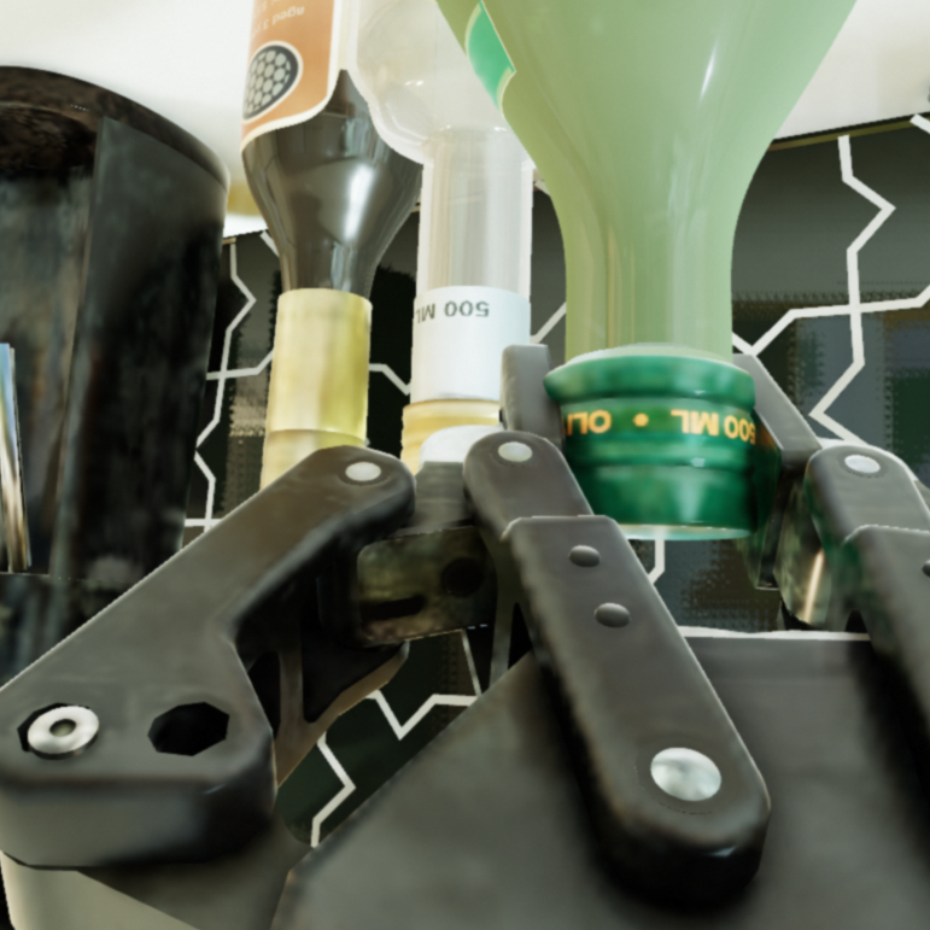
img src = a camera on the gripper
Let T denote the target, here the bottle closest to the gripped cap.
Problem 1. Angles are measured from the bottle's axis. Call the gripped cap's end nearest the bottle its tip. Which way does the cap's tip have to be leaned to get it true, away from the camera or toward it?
Away
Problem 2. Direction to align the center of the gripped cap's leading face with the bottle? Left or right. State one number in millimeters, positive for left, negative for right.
-0.2
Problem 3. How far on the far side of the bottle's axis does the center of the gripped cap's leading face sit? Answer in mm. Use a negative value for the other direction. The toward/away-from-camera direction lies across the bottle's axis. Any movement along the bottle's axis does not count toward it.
-3.8
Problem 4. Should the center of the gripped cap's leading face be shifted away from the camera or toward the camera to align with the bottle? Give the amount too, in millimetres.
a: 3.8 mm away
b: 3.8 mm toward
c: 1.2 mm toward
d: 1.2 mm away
a
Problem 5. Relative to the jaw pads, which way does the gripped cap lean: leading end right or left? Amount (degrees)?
0°
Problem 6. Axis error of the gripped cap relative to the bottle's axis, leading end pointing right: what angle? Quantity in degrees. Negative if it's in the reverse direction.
0
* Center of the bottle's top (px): (647, 368)
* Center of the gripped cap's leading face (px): (646, 376)
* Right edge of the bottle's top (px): (733, 367)
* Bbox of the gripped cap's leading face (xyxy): [542, 352, 754, 397]
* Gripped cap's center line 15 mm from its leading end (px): (646, 477)
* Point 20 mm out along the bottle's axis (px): (648, 498)
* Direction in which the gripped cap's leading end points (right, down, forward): [0.04, -0.98, 0.21]
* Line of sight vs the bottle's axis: 75°
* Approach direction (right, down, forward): [0.04, -0.97, 0.24]
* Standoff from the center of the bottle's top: 2.3 mm
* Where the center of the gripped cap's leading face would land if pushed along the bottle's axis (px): (646, 361)
